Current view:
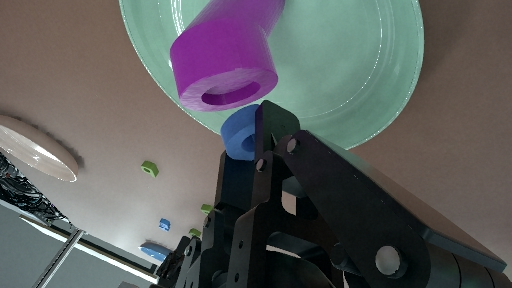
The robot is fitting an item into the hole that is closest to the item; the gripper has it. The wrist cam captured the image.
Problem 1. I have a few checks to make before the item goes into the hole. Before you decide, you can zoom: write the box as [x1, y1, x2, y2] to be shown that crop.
[190, 40, 320, 170]
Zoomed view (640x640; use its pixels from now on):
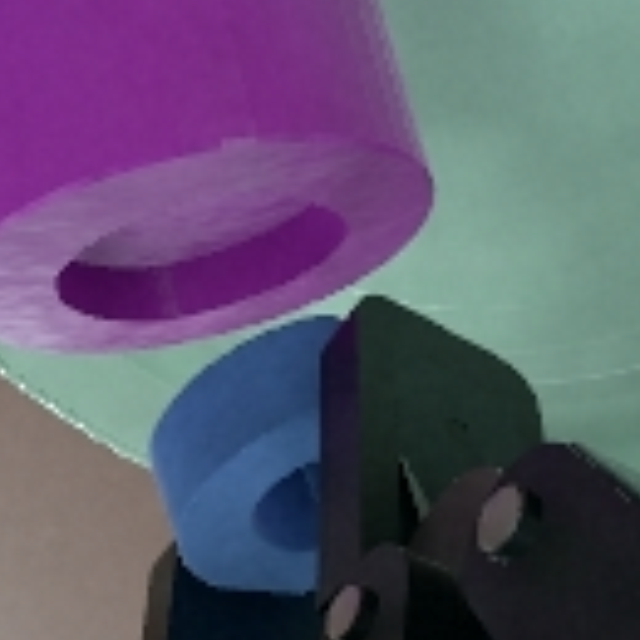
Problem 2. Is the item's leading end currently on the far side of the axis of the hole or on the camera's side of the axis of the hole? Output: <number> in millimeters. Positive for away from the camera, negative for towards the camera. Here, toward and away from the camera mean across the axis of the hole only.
+1.7
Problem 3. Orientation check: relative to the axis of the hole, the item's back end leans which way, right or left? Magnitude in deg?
Right, 6°
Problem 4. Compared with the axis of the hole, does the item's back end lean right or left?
Right
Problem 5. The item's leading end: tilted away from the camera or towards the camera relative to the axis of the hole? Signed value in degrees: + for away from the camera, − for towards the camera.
+23
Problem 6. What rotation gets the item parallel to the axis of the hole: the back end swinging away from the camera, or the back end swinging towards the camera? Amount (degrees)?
Away, 23°
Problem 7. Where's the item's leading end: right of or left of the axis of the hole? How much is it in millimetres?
Right, 4.9 mm
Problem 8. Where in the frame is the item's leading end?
(285, 421)
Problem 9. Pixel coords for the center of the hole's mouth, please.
(198, 262)
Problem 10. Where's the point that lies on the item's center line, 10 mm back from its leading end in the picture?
(314, 492)
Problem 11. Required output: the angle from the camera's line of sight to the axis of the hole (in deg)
69°
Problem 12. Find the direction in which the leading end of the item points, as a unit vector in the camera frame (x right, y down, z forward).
[-0.32, -0.78, 0.54]
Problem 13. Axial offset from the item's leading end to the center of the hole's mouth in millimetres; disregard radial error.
19.5 mm
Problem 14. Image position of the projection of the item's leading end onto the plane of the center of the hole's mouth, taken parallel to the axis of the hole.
(242, 257)
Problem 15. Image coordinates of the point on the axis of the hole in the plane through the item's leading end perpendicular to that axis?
(240, 428)
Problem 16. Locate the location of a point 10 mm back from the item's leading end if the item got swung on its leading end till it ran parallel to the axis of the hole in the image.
(307, 508)
